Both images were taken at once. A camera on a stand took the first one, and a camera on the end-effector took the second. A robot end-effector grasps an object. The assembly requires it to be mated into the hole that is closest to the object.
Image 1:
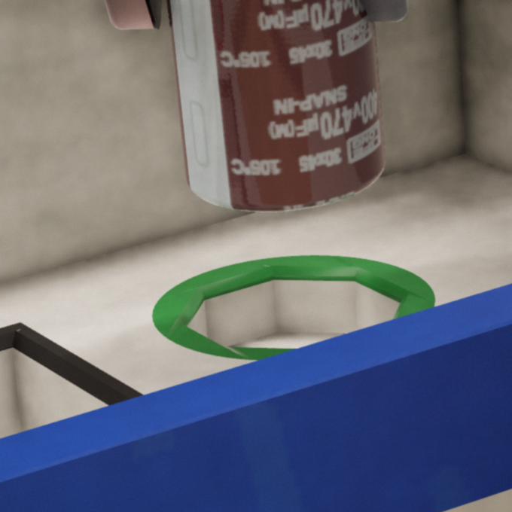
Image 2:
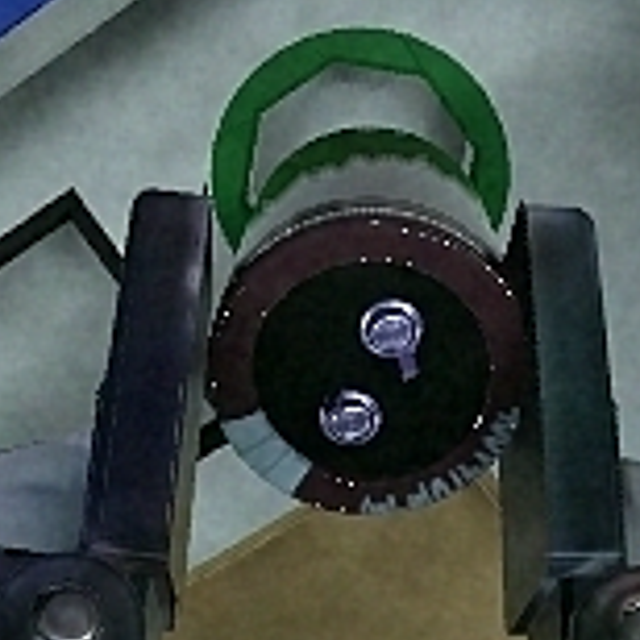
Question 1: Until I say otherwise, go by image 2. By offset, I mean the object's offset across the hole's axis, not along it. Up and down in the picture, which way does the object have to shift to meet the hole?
Up
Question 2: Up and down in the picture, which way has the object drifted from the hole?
Down
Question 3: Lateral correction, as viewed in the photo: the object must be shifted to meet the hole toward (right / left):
Left
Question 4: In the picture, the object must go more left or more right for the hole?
More left
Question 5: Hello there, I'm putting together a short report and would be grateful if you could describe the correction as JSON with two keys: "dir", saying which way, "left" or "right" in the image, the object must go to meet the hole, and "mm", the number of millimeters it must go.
{"dir": "left", "mm": 1}
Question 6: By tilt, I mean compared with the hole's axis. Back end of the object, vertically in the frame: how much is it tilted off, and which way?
2.2°, down
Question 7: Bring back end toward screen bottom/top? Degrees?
Toward screen top, 2.2°
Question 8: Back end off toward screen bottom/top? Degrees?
Toward screen bottom, 2.2°
